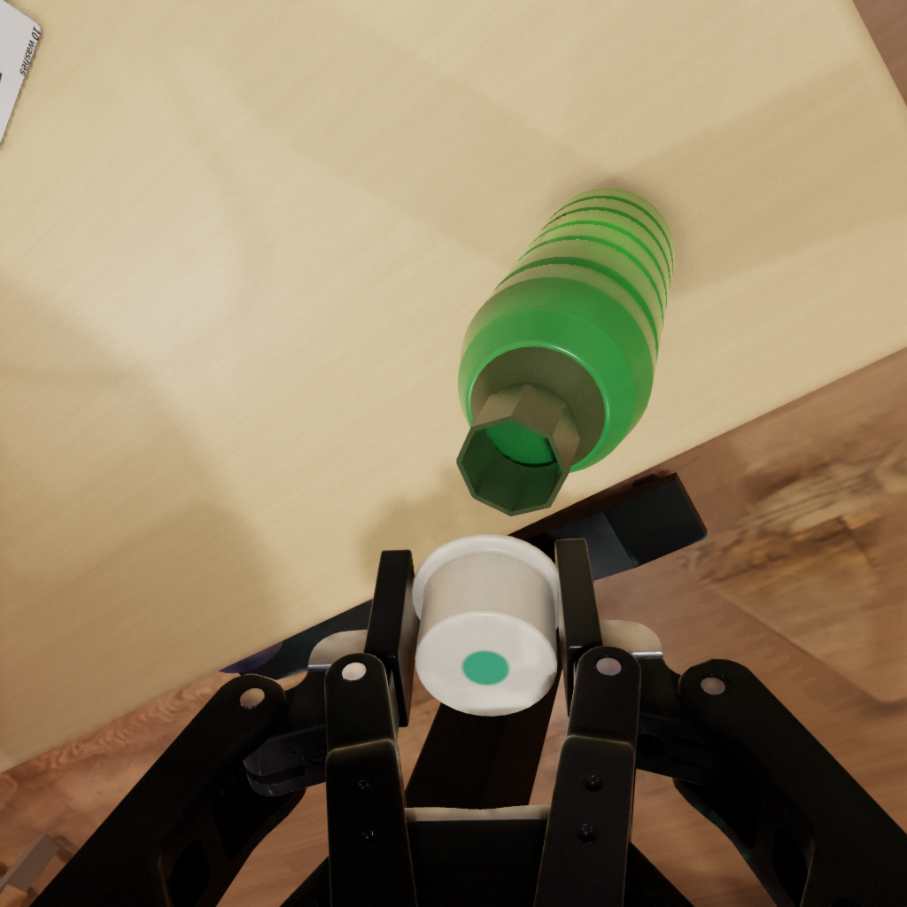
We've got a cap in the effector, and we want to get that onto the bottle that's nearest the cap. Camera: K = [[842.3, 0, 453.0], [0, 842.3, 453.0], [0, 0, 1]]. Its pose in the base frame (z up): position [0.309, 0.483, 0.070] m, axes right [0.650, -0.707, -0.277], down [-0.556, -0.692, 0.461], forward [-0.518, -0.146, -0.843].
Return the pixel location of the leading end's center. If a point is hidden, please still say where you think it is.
(489, 594)

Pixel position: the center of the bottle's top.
(511, 467)

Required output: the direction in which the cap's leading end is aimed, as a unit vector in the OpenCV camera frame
[0.07, -0.52, 0.85]

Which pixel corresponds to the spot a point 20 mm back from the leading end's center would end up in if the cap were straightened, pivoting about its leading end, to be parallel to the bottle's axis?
(466, 650)

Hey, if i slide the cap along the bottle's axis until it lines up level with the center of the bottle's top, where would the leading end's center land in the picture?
(517, 523)

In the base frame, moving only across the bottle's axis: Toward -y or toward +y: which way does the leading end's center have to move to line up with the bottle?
+y

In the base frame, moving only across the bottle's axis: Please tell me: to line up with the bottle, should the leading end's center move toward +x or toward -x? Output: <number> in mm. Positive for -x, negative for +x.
-11

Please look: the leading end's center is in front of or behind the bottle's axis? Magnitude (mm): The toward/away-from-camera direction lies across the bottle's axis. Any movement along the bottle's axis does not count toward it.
Behind, 15 mm

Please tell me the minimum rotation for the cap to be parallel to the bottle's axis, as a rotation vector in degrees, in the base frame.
[-11, -6, 0]

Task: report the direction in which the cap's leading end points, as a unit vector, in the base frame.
[-0.10, 0.18, -0.98]

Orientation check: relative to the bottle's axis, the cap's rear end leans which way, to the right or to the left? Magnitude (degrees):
Right, 12°
